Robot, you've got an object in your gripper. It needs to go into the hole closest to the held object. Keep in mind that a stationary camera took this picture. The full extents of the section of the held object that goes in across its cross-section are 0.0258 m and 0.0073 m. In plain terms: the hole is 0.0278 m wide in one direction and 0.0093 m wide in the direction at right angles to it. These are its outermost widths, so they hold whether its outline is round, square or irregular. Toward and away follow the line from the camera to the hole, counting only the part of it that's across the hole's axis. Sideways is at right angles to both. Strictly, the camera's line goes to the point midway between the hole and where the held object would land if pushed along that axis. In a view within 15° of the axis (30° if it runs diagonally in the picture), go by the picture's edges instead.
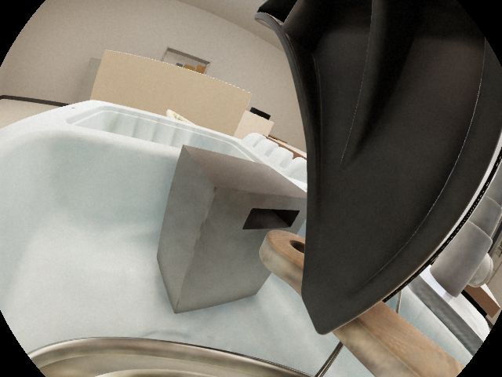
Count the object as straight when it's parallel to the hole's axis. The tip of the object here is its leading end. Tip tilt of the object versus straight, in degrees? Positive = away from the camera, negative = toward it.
+17.4°
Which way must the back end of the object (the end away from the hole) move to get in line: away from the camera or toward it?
Away from the camera
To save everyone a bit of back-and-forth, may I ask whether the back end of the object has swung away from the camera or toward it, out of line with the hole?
Toward
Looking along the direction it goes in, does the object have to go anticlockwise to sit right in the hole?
Yes
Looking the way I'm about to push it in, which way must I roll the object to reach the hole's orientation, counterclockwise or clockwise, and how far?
Counterclockwise, 4.5°.
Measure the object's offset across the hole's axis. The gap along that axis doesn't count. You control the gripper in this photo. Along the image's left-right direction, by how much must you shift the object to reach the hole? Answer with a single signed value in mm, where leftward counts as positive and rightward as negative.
-4 mm
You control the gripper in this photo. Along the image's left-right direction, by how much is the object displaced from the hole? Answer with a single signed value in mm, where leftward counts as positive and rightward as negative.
+4 mm
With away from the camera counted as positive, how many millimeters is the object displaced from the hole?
3 mm
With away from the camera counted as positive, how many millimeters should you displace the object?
-3 mm
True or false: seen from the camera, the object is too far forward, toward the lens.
False
